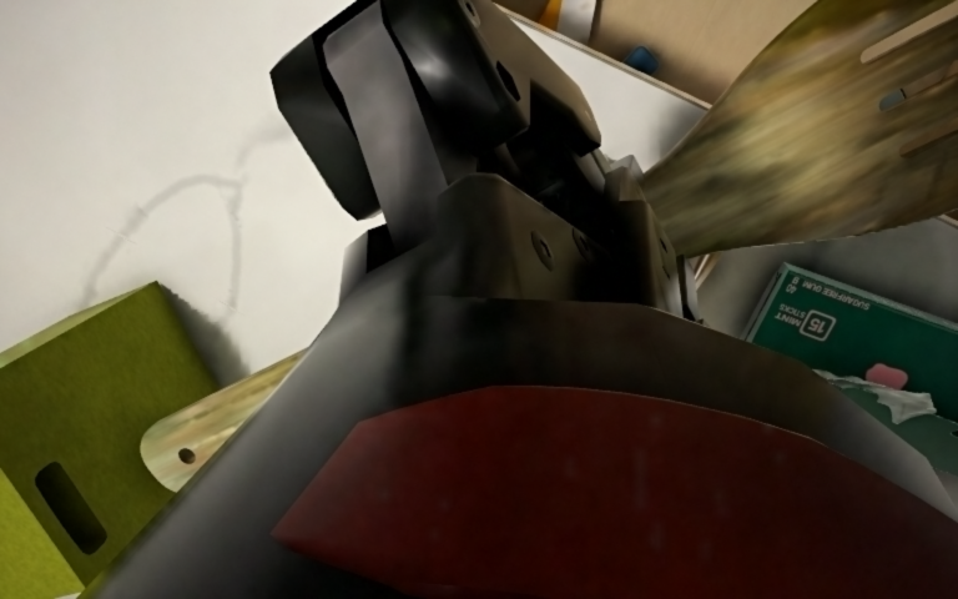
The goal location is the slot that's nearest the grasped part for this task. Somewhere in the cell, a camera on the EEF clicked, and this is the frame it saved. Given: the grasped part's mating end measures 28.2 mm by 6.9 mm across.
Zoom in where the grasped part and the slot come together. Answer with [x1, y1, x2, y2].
[30, 289, 340, 599]
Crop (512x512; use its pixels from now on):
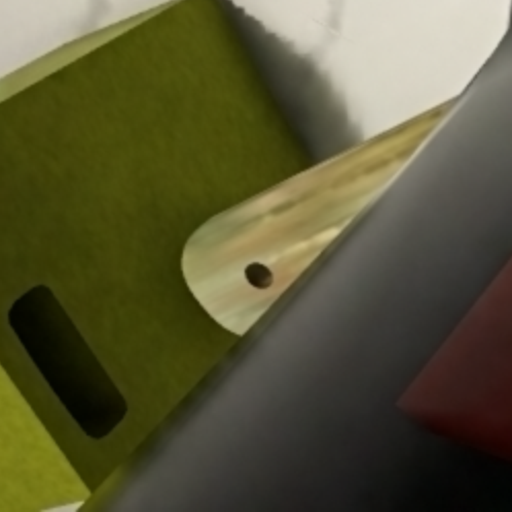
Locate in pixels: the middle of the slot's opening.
(68, 363)
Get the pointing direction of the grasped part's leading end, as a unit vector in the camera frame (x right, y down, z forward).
[-0.85, 0.43, 0.31]
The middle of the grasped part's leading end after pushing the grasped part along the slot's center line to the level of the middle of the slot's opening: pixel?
(150, 314)
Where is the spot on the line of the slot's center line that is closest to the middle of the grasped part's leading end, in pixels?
(127, 346)
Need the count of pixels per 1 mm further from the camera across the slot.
4.7
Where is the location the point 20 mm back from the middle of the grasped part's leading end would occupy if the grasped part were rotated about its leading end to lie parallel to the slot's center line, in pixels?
(281, 275)
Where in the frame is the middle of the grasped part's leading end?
(206, 297)
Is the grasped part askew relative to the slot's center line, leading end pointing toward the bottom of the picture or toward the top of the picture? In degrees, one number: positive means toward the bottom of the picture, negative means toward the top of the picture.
8
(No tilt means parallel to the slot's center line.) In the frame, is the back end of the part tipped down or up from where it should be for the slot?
up
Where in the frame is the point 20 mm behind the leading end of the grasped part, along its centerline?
(275, 263)
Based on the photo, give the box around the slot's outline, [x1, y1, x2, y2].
[9, 287, 126, 437]
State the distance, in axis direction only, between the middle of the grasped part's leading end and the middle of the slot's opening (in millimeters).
16
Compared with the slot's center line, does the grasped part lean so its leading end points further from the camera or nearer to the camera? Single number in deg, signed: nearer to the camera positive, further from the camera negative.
-1
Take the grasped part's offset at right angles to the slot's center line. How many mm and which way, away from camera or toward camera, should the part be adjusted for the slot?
21 mm toward the camera.
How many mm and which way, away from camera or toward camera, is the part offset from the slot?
21 mm away from the camera.
